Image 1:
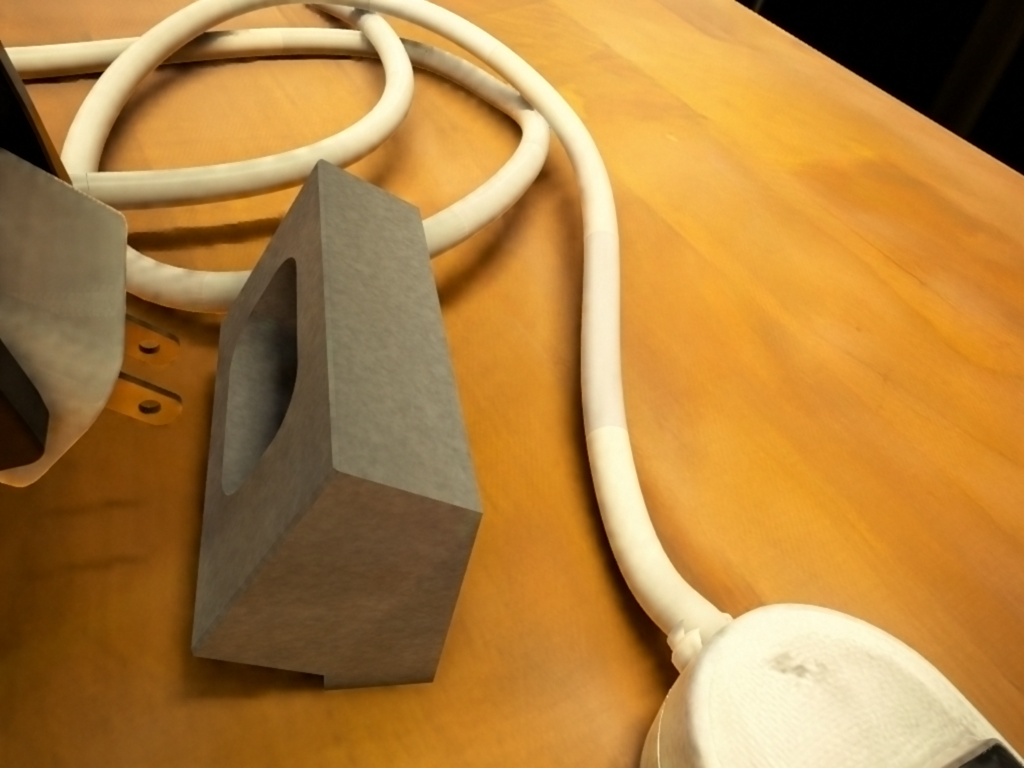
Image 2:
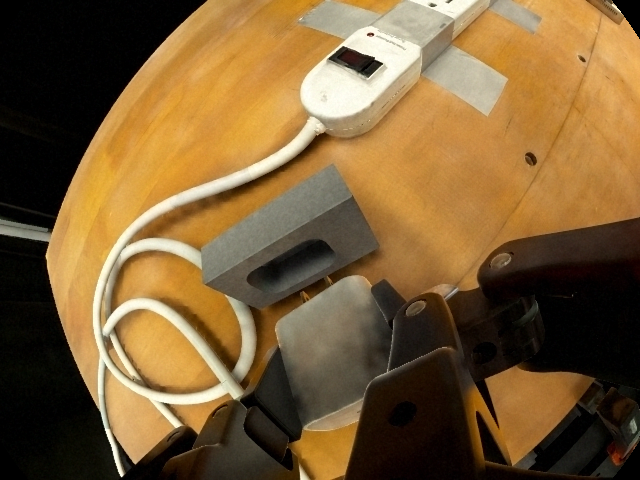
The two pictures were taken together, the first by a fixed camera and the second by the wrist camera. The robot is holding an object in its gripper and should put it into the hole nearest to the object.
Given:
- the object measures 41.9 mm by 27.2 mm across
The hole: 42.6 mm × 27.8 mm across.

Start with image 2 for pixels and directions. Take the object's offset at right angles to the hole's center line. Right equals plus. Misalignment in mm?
8 mm
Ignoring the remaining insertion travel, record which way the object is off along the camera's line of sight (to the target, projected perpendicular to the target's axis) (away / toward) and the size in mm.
Toward, 1 mm
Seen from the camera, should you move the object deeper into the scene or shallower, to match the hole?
Deeper
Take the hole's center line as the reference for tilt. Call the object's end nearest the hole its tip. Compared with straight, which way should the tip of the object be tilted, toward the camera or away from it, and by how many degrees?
Toward the camera, 14°
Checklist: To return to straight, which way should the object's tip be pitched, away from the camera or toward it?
The tip should be pitched 14° toward the camera.
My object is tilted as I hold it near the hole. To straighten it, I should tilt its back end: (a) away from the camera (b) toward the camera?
a
